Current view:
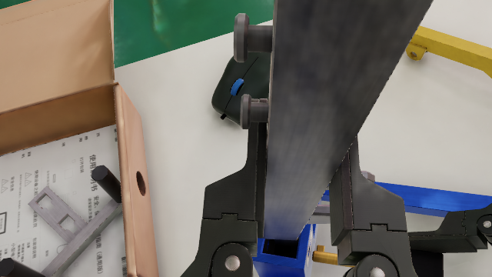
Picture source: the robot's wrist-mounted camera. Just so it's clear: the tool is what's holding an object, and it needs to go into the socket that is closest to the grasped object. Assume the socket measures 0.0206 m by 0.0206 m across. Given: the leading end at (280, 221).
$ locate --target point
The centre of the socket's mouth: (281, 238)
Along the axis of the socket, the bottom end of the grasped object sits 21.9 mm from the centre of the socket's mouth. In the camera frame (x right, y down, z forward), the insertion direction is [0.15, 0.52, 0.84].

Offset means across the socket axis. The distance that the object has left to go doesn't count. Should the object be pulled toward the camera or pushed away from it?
pulled

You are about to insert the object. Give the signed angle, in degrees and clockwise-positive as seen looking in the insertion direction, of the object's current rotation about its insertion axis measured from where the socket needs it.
-8°

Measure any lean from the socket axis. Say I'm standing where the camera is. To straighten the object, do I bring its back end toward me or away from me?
Away

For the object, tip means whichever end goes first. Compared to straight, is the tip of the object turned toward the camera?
No
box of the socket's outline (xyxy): [261, 219, 302, 259]
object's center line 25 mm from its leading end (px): (282, 213)
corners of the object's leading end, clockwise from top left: (263, 203), (298, 205), (297, 240), (261, 238)
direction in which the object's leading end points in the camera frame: [0.02, 0.35, 0.94]
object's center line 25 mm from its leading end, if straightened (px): (275, 204)
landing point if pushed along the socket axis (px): (283, 234)
